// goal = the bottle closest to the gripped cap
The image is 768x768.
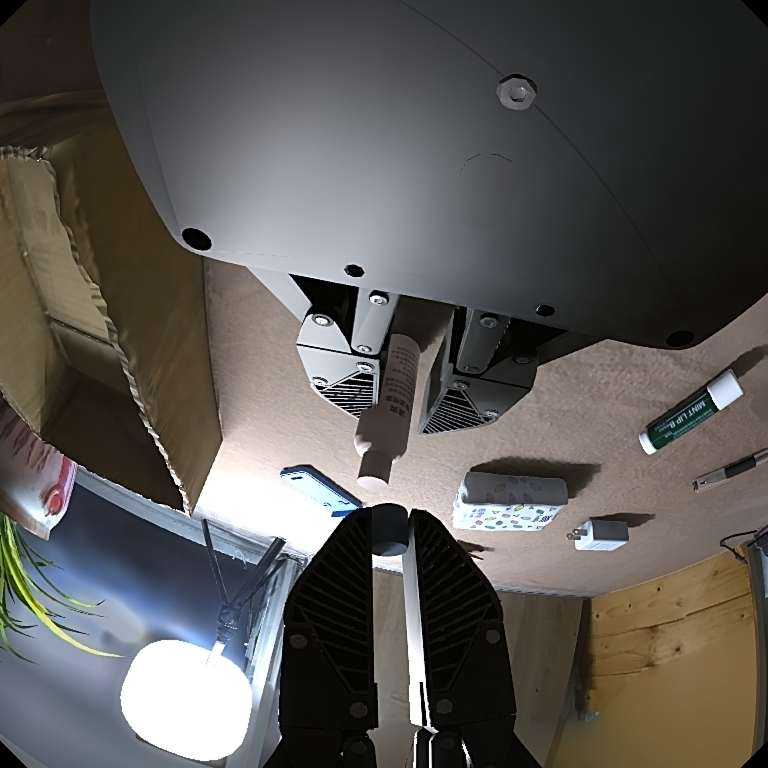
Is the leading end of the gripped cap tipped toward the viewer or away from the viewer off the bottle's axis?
Away
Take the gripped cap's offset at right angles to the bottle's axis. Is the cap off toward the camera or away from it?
away
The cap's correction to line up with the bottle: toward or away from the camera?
Toward
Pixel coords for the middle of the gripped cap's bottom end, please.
(387,512)
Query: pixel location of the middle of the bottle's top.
(372,484)
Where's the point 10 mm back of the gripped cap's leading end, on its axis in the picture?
(388,536)
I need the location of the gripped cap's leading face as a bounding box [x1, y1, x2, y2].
[366, 501, 407, 521]
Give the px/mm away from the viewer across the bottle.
1.2
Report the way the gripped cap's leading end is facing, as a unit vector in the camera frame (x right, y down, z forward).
[-0.03, -0.65, 0.76]
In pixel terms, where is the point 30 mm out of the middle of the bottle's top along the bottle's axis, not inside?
(356,562)
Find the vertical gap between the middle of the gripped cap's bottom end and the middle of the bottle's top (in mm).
8
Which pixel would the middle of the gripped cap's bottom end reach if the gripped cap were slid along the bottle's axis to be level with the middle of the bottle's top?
(390,492)
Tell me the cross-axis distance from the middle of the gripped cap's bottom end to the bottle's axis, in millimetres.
9
